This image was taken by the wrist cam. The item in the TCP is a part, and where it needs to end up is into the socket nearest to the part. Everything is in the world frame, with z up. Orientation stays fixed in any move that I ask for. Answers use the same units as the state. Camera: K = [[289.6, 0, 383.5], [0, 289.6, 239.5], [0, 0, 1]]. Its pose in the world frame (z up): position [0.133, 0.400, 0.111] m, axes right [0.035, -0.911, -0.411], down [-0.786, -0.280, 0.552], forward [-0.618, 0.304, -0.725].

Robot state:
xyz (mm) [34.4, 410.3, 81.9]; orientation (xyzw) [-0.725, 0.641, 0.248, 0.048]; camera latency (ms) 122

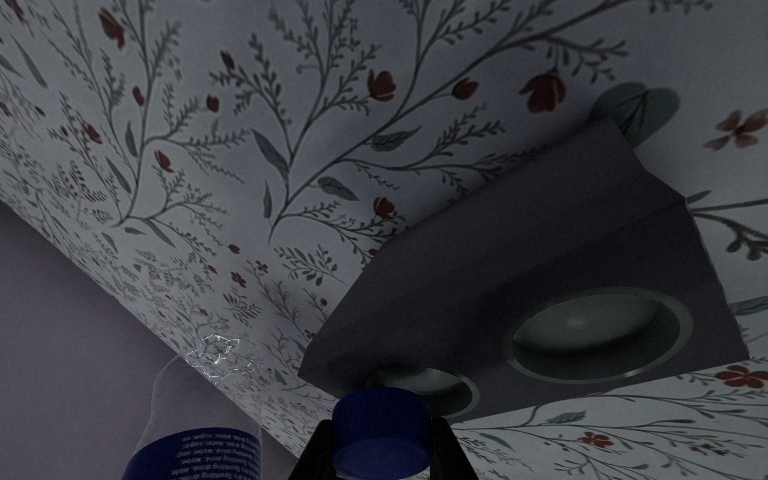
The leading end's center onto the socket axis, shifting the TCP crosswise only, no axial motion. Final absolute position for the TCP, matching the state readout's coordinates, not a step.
[35.2, 399.9, 78.6]
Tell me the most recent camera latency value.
122 ms
